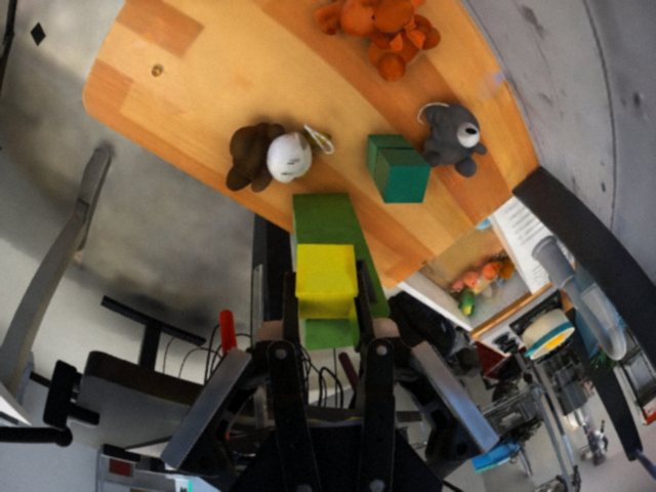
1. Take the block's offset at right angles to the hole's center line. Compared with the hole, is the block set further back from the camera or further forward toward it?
Further forward
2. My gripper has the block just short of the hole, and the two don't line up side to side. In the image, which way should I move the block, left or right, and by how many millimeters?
Right, 10.1 mm
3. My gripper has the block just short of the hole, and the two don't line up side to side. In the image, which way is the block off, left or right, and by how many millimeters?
Left, 10.1 mm
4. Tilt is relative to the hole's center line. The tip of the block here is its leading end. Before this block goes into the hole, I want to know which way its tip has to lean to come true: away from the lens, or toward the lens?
Toward the lens
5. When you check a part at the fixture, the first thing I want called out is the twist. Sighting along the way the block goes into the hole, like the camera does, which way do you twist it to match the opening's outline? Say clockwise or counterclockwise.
counterclockwise
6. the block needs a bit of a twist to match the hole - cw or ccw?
ccw
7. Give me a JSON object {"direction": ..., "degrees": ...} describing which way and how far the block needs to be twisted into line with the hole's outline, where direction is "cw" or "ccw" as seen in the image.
{"direction": "ccw", "degrees": 6}
